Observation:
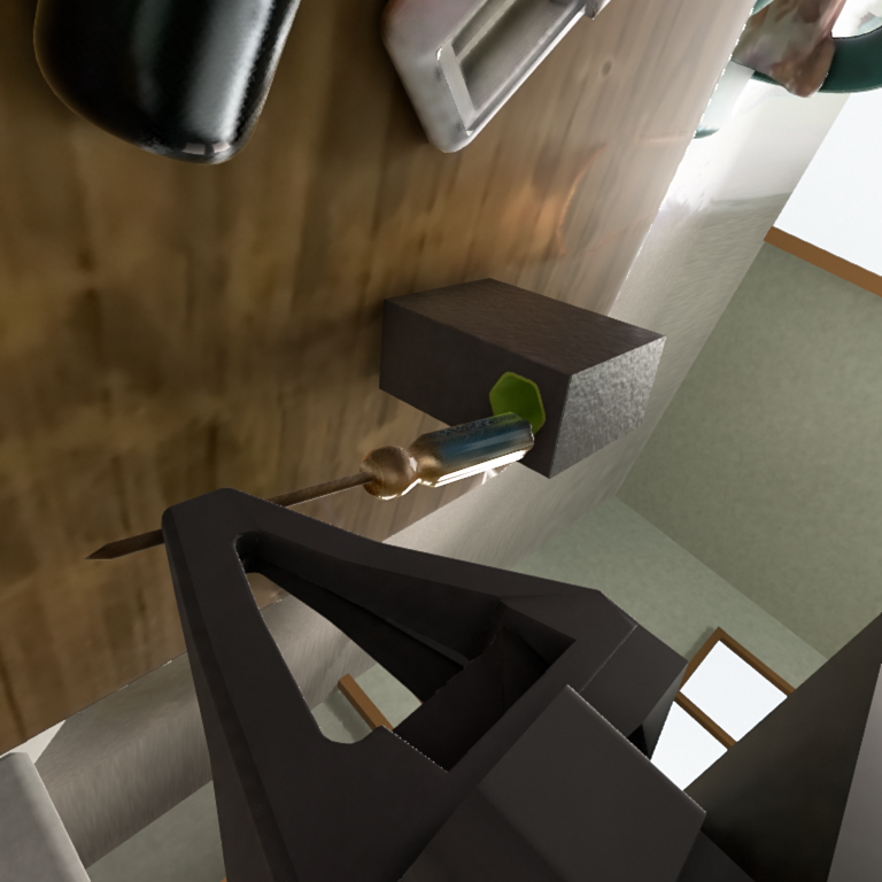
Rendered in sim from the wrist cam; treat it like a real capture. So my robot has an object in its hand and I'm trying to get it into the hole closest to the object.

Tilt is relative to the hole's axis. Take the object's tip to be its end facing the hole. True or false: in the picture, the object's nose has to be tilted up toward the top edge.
True
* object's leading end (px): (521, 433)
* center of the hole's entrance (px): (516, 406)
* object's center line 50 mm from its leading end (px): (390, 471)
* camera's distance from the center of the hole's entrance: 18.7 cm
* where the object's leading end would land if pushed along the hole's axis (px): (525, 431)
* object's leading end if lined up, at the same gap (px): (512, 408)
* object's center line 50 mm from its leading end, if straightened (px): (396, 493)
